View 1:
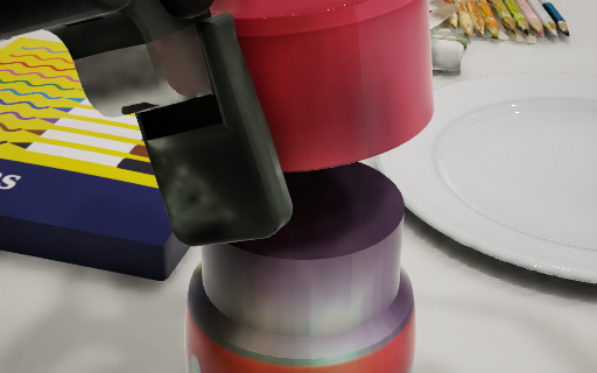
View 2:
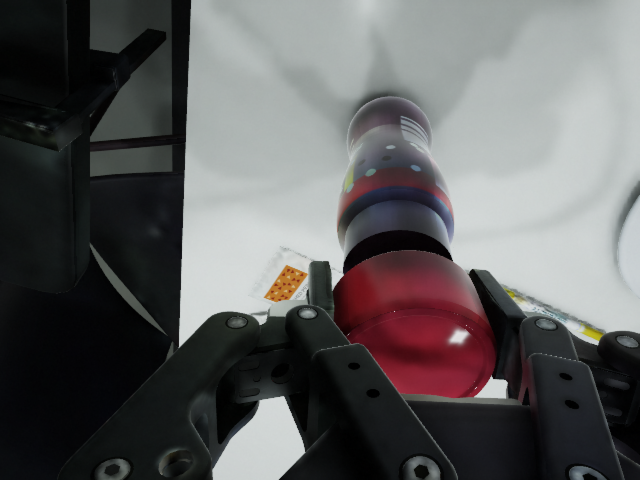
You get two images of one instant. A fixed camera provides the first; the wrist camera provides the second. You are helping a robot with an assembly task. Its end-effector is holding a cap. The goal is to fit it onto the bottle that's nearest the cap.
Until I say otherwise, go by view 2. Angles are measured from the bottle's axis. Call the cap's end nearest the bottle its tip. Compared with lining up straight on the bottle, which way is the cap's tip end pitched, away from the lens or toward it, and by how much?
Away from the lens, 8°
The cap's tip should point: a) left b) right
b
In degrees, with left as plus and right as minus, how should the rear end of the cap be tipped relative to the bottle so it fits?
+3°
